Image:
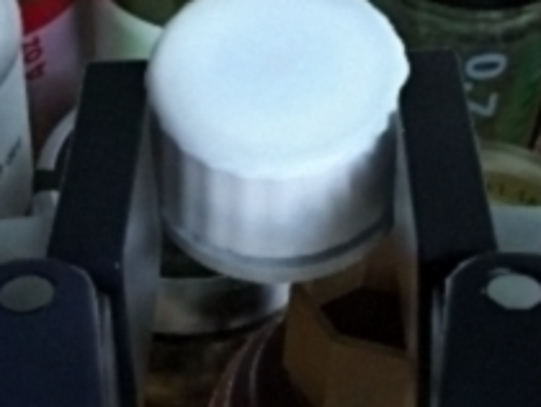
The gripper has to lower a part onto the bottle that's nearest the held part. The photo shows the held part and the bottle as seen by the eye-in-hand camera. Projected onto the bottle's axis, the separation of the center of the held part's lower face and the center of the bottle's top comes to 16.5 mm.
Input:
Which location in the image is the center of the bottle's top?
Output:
(390,275)
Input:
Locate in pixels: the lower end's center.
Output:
(278,172)
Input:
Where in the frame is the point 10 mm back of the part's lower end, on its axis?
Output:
(277,119)
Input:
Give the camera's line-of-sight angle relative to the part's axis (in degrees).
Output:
36
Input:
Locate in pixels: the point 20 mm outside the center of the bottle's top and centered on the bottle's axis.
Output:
(408,165)
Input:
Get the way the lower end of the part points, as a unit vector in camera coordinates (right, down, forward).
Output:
[0.04, 0.61, 0.79]
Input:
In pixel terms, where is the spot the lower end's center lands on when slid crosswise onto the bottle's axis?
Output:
(405,186)
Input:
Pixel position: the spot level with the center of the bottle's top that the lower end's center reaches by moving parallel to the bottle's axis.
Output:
(272,262)
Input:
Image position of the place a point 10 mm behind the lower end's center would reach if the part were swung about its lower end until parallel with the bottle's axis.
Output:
(283,111)
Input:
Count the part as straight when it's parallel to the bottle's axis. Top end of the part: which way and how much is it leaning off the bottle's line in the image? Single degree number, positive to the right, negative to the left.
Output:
-3°
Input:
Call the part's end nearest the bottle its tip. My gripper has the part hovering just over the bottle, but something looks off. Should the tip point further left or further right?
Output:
Further left.
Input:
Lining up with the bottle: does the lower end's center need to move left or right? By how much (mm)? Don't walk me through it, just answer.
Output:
14.5 mm right
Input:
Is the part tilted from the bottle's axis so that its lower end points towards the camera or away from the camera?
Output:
Away
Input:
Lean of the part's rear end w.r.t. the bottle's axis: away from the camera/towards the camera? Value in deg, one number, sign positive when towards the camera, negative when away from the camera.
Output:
7
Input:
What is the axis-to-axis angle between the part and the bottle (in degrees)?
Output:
7
